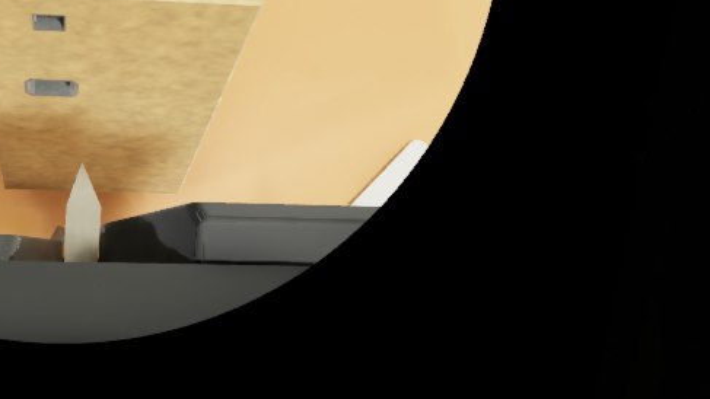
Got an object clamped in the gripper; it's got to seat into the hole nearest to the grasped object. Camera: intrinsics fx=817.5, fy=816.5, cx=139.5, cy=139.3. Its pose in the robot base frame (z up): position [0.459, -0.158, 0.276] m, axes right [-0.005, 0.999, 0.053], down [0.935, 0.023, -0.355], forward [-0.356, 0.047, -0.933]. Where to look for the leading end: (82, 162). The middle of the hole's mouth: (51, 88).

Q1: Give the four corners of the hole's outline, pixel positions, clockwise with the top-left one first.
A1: (27, 79), (74, 81), (74, 96), (29, 94)

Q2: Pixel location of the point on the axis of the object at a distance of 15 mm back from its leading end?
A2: (80, 246)

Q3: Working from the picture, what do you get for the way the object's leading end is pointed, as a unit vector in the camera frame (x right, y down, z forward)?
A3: [0.00, -0.94, 0.35]

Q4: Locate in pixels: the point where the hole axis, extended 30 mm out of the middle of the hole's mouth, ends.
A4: (43, 255)

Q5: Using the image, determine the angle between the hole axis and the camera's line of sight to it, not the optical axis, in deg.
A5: 65.7°

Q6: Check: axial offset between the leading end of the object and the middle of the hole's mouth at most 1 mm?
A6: no

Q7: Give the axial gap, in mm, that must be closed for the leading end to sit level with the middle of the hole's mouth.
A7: 13 mm

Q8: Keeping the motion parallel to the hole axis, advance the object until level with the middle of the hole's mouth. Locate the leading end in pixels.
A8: (84, 96)

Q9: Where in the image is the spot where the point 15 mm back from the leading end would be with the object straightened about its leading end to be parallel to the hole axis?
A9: (79, 246)

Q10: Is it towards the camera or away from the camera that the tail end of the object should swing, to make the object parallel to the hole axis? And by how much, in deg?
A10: towards, 0.1°

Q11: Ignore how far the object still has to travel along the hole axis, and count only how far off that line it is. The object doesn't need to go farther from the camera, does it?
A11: No, it doesn't.

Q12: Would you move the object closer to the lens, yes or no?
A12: Yes

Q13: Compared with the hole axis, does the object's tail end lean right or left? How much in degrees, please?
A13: right, 0.4°

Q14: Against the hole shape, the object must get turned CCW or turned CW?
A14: CCW

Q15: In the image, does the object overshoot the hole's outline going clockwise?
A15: Yes.

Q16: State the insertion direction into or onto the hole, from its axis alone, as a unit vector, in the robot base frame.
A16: [-1.00, 0.00, 0.00]

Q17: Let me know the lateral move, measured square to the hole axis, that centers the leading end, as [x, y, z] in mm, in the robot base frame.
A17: [0.0, -5.7, 3.2]

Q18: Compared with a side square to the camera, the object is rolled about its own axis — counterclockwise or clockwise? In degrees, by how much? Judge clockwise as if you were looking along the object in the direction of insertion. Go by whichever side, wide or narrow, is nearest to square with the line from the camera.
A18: clockwise, 8.5°

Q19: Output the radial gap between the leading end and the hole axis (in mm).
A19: 7 mm
